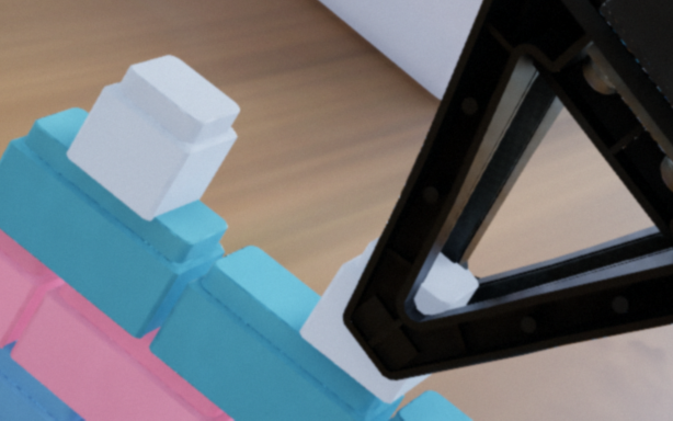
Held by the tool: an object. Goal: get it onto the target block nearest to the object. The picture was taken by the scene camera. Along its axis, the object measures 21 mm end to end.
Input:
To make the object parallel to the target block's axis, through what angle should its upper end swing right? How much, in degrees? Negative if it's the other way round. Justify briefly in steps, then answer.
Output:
Lower end at x=365, y=354
10 mm back along its center line: x=393, y=311
If it were straight, that would be at x=394, y=310
The difference has a component of 0.0 px left
At about 5.84 px/mm, that's 0.0 / 5.84 = 0.0 mm
Its upper end leans asin(0.0 / 10) = 0° that way
Answer: 0
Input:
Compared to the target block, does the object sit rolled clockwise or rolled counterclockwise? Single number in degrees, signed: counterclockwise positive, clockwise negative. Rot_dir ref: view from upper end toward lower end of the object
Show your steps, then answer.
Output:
Across its lower end, its midline runs from x=320, y=319 to x=410, y=390
Matched to the target block, that would run from x=320, y=319 to x=409, y=390
So it's rolled about 1° counterclockwise
Answer: 1
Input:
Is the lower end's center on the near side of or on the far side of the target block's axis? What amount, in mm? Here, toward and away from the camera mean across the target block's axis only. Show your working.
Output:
Lower end at x=365, y=354, target block at x=312, y=316
Gap along the axis ≈ 1.8 mm
Pushed straight on, it lands at x=359, y=362
Its miss has a component of 12.6 px to the near side
Scale that way ≈ 2.47 px/mm
Offset = 12.6 / 2.47 = 5.1 mm
Answer: 5.1 mm to the near side
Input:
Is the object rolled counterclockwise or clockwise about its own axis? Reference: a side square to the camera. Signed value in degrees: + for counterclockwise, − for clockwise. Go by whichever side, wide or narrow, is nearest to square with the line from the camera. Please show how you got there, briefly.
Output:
Across its lower end, its midline runs from x=320, y=319 to x=410, y=390
Square to the camera, that would run from x=316, y=322 to x=413, y=386
So it's rolled about 11° clockwise
Answer: -11
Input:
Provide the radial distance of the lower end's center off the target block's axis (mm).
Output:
12.4
